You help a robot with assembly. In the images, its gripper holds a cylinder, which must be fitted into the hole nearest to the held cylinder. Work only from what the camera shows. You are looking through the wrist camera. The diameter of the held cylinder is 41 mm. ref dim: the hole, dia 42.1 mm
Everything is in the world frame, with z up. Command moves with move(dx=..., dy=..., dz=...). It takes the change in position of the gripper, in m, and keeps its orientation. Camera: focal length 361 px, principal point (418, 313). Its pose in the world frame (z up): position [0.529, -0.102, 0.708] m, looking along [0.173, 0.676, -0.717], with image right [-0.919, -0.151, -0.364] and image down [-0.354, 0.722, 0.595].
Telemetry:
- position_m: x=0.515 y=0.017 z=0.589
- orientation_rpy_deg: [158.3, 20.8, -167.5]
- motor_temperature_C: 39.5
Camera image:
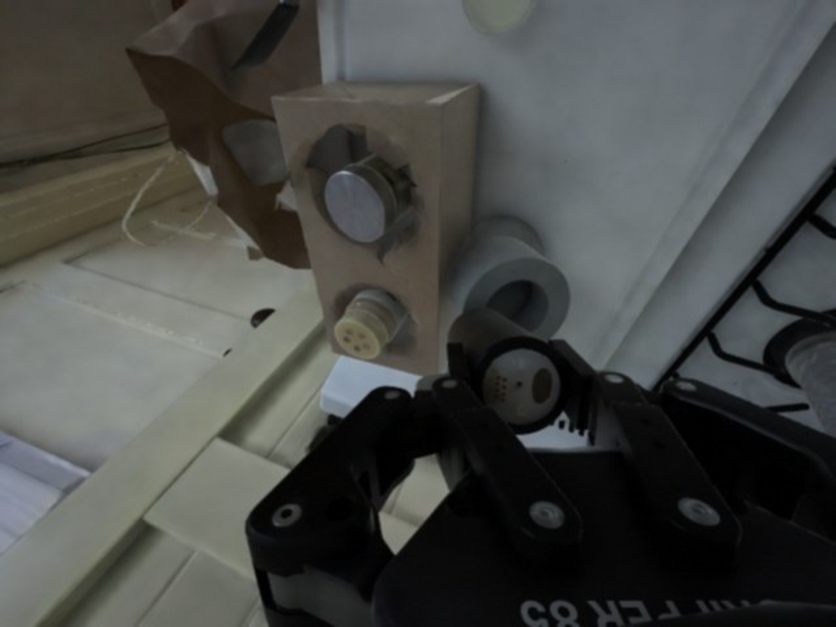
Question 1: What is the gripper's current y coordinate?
0.017 m
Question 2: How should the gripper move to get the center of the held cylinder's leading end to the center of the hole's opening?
move(dx=-0.015, dy=-0.012, dz=-0.025)
